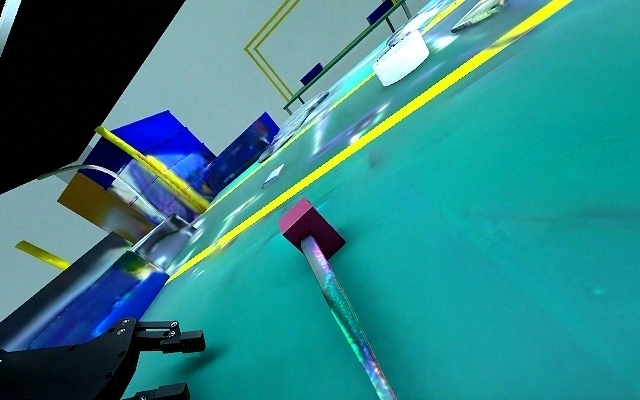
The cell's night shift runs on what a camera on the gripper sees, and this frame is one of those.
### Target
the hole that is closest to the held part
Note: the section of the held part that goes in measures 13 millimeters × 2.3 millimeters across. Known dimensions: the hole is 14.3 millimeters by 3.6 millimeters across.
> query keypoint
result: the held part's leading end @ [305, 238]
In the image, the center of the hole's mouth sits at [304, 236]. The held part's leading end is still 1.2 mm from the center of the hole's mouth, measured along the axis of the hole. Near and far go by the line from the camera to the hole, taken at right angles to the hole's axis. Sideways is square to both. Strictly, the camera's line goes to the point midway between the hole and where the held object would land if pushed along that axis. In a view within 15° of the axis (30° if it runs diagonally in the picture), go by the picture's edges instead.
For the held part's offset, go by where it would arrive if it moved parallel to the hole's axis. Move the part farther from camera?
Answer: No

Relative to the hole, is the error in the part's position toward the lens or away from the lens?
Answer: Away from the lens
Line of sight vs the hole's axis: 29°

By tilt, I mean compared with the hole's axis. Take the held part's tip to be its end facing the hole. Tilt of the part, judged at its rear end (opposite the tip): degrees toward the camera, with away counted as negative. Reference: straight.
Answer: -2°

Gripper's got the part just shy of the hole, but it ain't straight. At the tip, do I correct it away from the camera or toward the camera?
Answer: Away

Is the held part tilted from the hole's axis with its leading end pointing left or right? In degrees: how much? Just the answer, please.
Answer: 0°
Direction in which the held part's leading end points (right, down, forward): [-0.30, -0.32, 0.90]
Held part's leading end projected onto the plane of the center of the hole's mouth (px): [305, 238]

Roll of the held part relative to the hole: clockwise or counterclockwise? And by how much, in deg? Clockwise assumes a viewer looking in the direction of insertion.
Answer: Clockwise, 6°

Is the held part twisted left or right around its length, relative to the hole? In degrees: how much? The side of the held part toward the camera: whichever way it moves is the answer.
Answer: Right, 6°
